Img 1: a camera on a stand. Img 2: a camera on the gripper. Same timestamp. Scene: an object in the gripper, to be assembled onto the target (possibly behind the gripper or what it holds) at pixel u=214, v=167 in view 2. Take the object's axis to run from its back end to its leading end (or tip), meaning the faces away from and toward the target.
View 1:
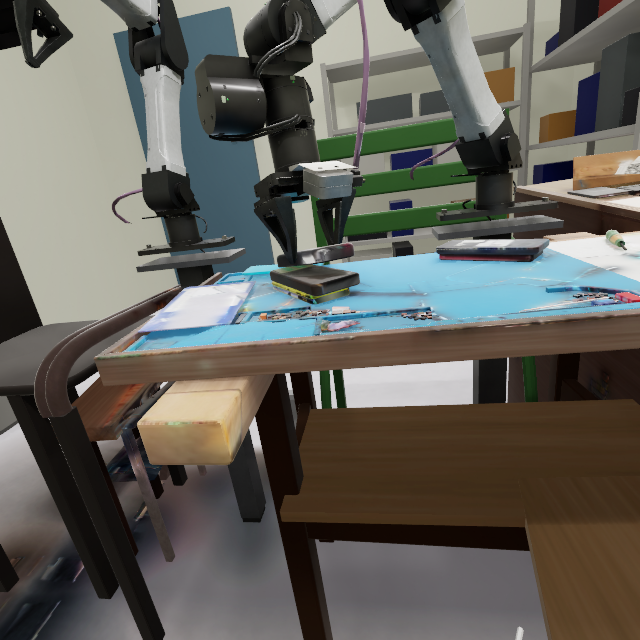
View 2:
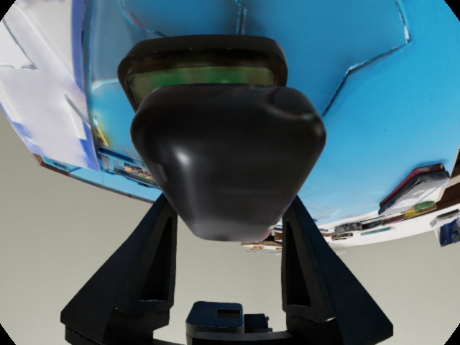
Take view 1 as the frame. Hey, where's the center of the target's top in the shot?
(309, 271)
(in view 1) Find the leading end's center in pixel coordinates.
(313, 262)
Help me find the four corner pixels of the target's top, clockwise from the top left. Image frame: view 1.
(267, 270), (306, 261), (359, 272), (314, 284)
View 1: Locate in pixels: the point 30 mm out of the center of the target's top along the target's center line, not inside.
(306, 248)
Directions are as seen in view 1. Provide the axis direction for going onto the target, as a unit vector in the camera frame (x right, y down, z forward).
[0.13, 0.94, 0.33]
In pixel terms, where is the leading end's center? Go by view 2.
(226, 185)
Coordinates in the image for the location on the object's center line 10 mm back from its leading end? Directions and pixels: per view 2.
(225, 202)
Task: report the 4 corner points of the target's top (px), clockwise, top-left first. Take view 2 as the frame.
(107, 70), (302, 62), (256, 204), (186, 201)
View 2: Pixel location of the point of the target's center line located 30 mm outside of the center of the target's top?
(208, 220)
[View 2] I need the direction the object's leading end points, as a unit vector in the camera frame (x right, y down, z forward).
[0.03, -0.82, 0.58]
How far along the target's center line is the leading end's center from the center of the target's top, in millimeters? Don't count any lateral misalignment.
11 mm
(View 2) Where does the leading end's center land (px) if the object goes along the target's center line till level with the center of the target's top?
(227, 167)
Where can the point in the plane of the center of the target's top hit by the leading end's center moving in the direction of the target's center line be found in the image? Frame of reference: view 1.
(314, 270)
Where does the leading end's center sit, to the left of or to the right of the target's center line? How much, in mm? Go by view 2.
Right, 7 mm
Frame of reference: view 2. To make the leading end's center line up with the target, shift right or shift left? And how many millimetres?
Left, 7 mm
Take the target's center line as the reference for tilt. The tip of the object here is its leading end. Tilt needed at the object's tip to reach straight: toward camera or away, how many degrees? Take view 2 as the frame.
Toward, 8°
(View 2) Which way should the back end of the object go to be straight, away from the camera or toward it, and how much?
Away from the camera, 8 degrees.
